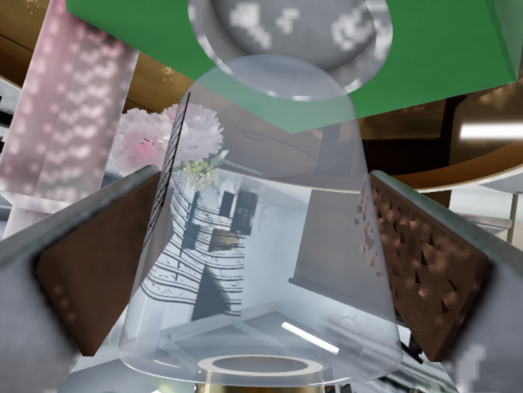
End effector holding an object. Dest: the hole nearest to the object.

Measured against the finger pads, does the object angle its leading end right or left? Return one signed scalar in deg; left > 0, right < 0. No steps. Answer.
-0.4

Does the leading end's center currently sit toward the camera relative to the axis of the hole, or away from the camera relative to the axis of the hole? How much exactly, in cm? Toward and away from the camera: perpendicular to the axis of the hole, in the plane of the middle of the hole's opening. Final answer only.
Away, 0.06 cm

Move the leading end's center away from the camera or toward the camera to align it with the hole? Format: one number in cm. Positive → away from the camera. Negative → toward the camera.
-0.06

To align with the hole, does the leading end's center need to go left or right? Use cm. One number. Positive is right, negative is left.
-0.02

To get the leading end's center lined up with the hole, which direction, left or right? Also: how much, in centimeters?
Left, 0.02 cm

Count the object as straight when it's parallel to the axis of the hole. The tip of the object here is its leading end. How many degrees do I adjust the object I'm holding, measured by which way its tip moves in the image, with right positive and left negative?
8.9°

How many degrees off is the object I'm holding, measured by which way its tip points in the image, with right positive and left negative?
-8.9°

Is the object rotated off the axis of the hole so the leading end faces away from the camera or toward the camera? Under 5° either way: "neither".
Away

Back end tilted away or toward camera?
toward

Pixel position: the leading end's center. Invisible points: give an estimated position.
(266, 133)

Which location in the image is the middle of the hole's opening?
(285, 49)

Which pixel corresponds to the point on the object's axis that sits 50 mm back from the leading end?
(263, 261)

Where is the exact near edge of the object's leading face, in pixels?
(277, 52)

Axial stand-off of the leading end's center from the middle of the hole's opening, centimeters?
3.54 cm

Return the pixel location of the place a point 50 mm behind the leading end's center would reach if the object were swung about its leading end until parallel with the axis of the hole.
(237, 259)

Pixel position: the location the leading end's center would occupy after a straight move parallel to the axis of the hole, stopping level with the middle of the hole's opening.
(285, 50)

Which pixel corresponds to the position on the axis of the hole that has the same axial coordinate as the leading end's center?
(266, 132)
